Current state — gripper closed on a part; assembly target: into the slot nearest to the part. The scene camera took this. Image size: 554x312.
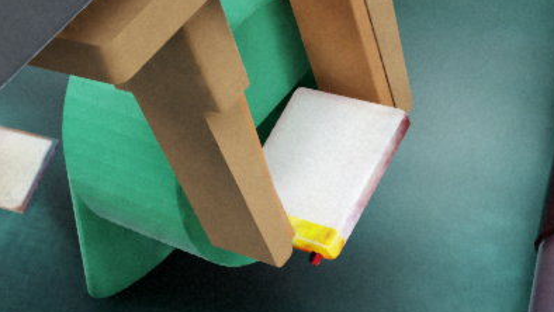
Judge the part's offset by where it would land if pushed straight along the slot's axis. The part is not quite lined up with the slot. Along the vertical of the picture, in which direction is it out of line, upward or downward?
Downward

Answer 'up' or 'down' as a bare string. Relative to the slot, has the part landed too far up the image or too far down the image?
down

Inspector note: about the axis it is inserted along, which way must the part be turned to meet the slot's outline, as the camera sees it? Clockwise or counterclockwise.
clockwise

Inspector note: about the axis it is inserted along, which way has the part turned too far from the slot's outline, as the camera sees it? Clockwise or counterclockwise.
counterclockwise

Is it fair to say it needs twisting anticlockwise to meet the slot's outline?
No

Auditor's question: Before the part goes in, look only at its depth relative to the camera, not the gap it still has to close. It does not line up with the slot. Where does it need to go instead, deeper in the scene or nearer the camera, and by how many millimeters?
Deeper in the scene, 1.3 mm

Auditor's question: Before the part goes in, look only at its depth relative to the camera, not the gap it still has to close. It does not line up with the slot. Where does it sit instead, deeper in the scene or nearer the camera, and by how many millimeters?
Nearer the camera, 1.3 mm

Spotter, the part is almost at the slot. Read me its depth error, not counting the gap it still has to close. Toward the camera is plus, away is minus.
+1.3 mm

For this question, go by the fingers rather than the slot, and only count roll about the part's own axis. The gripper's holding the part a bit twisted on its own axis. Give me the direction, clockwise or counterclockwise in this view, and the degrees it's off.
Counterclockwise, 17°

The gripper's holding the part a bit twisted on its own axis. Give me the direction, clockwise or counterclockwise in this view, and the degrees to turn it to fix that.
Clockwise, 17°
